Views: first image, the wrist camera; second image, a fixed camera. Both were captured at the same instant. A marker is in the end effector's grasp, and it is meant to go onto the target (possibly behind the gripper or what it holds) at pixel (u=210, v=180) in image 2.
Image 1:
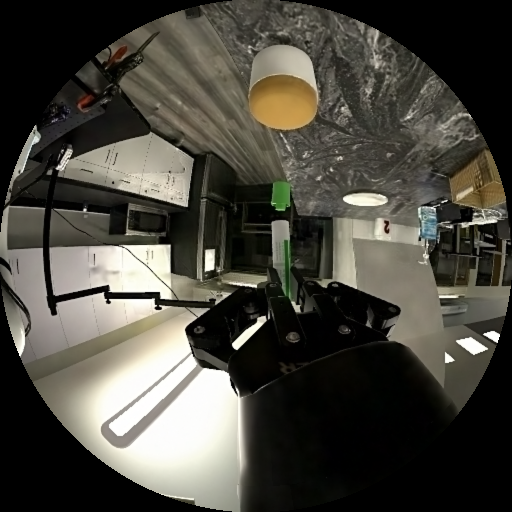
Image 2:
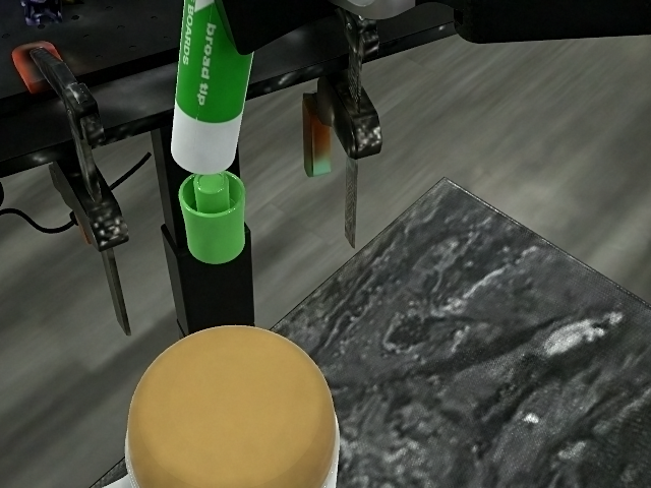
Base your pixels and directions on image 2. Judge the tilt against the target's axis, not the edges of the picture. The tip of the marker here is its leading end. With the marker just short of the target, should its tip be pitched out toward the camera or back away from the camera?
Out toward the camera
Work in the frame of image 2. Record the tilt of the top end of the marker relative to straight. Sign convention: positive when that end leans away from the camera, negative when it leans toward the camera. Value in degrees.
-2°
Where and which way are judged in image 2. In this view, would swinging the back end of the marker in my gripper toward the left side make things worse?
No
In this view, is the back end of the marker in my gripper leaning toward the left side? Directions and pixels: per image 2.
No
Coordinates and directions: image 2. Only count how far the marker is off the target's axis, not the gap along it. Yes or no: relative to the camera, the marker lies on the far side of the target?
No
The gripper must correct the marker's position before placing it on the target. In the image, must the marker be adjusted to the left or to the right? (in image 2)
To the right
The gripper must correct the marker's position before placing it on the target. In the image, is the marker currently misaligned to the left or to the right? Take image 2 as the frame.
To the left
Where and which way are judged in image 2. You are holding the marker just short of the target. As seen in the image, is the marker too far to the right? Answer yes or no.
No
